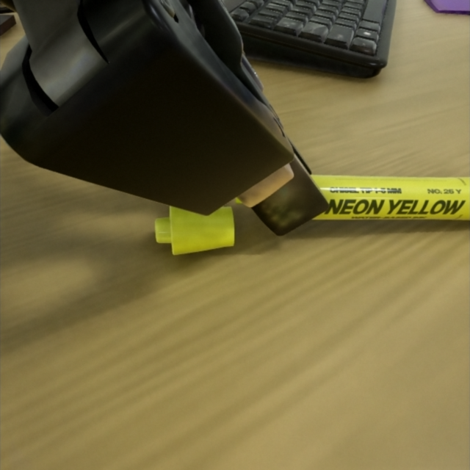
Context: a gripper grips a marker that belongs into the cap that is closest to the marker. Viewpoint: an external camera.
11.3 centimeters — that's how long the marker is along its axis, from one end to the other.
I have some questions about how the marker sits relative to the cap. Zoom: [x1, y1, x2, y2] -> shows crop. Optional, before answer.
[130, 100, 290, 260]
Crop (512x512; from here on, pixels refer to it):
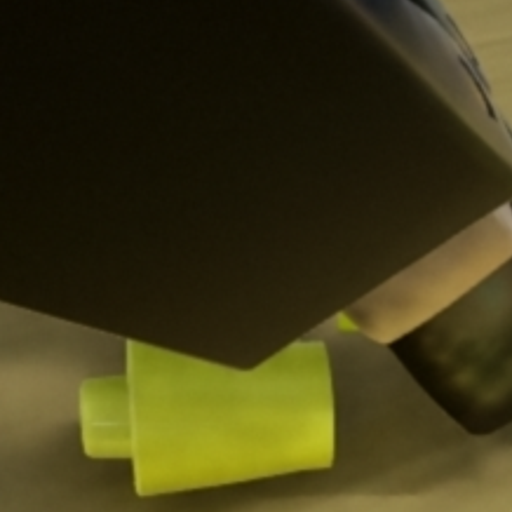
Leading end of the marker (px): (337, 313)
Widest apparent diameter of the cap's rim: 111 px
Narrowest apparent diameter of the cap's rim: 13 px
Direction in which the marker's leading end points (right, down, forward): [-0.98, 0.01, -0.18]
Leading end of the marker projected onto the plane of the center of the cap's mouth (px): (323, 314)

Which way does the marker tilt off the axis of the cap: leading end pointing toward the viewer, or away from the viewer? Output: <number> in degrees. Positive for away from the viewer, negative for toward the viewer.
-3.3

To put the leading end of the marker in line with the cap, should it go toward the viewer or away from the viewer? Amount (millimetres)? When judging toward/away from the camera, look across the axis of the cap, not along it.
Unclear from this view: somewhere between 6.0 mm toward and 5.0 mm away. A closer look or another angle would help.

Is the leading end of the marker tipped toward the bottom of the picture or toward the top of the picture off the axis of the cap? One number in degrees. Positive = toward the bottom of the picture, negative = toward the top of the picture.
-3.1
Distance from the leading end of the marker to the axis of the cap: 10.8 mm
